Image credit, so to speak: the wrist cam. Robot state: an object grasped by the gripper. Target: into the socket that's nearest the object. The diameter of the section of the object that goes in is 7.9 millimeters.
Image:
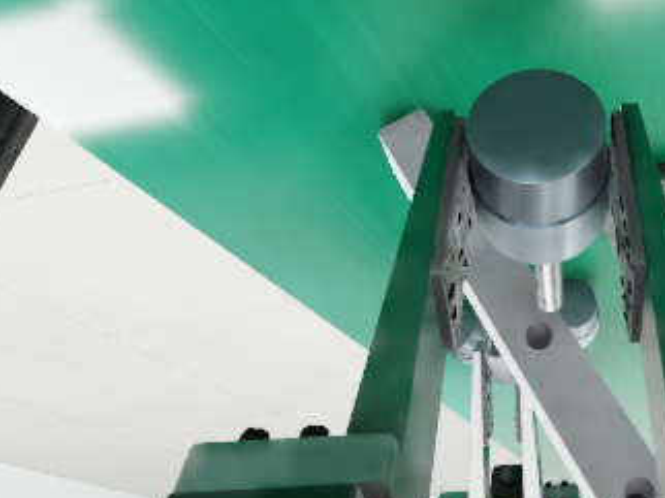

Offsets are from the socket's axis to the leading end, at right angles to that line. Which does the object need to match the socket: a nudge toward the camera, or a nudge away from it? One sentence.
It needs a nudge toward the camera.

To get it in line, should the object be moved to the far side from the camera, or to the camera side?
To the camera side, 5 mm.

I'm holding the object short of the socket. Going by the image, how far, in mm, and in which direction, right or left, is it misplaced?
5 mm, right

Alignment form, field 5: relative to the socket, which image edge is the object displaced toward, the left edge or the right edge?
Right edge
